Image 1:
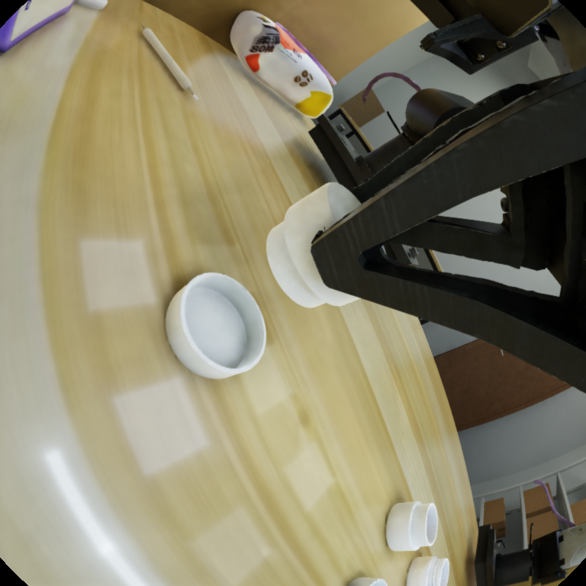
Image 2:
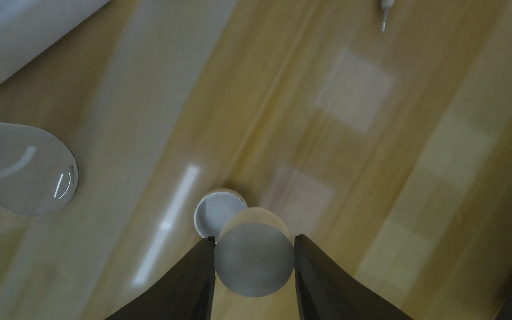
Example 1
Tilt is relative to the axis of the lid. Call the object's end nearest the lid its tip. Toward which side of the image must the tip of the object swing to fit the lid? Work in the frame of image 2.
Left
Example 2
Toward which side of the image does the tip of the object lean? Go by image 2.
Right
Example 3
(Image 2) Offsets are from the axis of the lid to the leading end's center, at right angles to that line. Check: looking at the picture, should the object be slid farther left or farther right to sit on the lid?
Farther left
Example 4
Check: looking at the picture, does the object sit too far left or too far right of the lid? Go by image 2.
Too far right
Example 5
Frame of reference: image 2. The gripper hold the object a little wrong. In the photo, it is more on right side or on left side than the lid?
Right side
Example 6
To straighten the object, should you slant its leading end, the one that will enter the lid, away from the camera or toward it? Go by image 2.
away
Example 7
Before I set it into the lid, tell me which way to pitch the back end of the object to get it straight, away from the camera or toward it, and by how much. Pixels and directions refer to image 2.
Toward the camera by 3°
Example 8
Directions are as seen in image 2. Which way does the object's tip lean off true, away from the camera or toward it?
Toward
